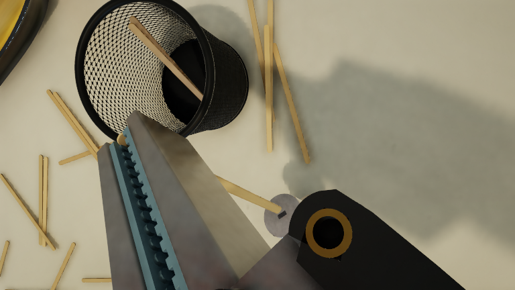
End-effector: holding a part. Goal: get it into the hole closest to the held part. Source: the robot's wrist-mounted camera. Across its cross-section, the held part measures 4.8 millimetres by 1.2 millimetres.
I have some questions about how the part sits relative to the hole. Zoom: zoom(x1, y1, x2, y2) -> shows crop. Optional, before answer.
zoom(220, 160, 320, 260)
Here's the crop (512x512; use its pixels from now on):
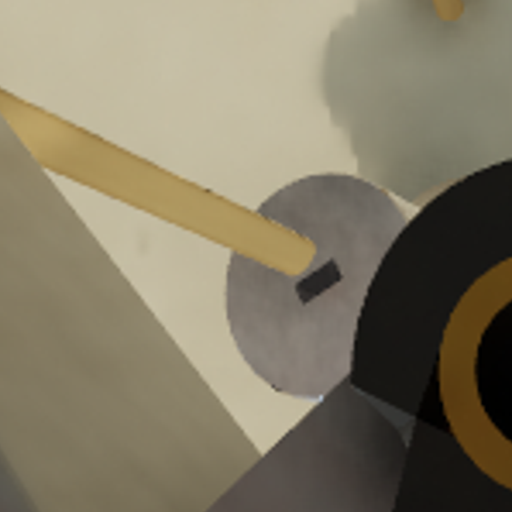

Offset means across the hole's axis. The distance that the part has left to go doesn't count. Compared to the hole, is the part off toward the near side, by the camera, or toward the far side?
Toward the near side, 6 mm.

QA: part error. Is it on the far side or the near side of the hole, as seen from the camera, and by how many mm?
Near side, 6 mm

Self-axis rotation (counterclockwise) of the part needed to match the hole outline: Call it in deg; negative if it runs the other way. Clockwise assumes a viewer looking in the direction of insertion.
-25

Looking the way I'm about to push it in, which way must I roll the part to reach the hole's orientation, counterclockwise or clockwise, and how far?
Clockwise, 25°.

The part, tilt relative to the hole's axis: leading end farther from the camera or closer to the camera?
Farther

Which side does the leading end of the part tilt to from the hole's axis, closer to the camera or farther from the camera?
Farther

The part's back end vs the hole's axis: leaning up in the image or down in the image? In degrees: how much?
Up, 1°

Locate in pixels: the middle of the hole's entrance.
[318, 281]

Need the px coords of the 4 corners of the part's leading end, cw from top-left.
[313, 241], [320, 247], [300, 279], [293, 273]

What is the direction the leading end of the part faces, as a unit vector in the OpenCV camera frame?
[0.52, 0.39, 0.76]

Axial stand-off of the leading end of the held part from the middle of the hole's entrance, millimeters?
14 mm

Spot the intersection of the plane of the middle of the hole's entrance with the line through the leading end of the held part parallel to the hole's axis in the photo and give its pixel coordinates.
[359, 282]

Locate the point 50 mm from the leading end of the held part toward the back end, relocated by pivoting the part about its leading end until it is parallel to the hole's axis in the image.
[44, 148]
